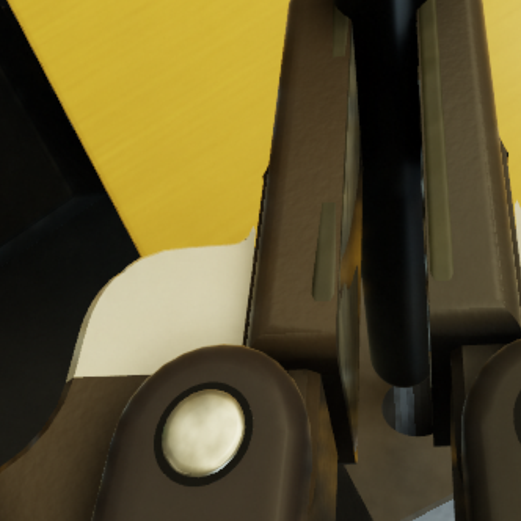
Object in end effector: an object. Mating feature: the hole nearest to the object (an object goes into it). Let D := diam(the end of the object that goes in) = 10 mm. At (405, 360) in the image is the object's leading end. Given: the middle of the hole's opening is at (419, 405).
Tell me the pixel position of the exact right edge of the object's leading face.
(436, 358)

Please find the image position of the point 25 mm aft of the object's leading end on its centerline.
(399, 261)

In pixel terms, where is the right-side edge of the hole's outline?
(457, 402)

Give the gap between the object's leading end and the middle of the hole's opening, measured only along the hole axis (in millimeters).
6

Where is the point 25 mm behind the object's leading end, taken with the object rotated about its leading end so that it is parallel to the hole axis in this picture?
(397, 210)

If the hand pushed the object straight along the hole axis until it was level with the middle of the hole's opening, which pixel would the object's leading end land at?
(407, 396)

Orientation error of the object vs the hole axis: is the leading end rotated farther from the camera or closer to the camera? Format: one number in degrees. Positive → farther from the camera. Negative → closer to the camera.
20

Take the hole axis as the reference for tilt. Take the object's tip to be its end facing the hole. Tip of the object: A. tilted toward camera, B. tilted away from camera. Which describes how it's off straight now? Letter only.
B

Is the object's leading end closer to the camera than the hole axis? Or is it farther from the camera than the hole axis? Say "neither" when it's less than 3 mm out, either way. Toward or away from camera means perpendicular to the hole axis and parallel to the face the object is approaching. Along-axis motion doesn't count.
neither

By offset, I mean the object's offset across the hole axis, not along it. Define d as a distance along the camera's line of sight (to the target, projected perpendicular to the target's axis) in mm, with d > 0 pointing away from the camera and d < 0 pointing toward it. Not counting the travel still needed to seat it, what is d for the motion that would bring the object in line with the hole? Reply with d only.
-2

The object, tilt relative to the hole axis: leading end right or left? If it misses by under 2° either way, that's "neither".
neither

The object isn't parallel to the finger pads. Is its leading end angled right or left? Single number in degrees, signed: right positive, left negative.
0

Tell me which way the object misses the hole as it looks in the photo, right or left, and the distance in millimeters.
Left, 2 millimeters
